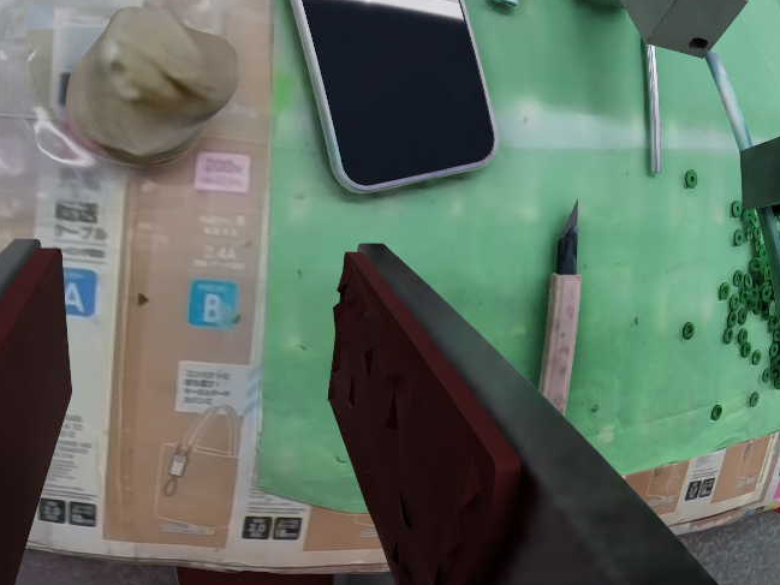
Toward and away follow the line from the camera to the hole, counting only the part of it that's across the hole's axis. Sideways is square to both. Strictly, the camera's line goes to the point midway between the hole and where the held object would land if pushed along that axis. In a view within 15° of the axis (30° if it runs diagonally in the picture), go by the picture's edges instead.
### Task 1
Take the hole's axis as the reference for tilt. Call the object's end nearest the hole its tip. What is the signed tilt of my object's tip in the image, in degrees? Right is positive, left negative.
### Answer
6°

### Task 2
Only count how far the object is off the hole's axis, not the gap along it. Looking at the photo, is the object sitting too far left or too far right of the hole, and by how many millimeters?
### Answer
Too far right, 2.8 mm
